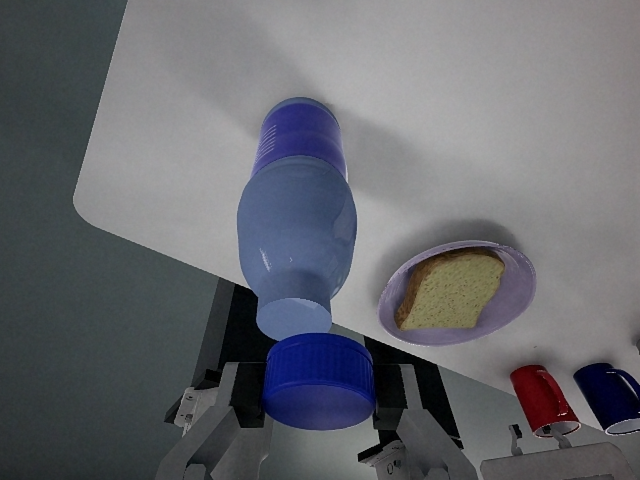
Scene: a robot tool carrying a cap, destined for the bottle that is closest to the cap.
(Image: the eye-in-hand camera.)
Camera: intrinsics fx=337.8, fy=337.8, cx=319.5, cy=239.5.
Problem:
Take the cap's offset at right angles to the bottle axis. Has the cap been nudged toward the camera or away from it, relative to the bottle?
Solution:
Toward it
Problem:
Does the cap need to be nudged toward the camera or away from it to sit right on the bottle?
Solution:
Away from it
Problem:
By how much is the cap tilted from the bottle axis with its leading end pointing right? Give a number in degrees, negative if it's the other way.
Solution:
4
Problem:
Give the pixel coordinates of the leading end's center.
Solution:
(319, 362)
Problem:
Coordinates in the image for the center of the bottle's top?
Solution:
(294, 322)
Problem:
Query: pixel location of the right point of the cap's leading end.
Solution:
(371, 364)
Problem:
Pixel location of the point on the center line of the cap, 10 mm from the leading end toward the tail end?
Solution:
(318, 387)
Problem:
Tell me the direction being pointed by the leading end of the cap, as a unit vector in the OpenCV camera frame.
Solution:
[0.03, -0.65, 0.76]
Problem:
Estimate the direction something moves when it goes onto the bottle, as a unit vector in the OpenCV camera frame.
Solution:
[-0.03, -0.65, 0.76]
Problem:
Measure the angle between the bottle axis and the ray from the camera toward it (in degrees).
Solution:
54
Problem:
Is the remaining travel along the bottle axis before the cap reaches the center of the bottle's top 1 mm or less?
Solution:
No
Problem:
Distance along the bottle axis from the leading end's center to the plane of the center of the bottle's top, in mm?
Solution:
24.7 mm
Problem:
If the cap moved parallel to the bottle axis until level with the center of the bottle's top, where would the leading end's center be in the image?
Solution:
(317, 310)
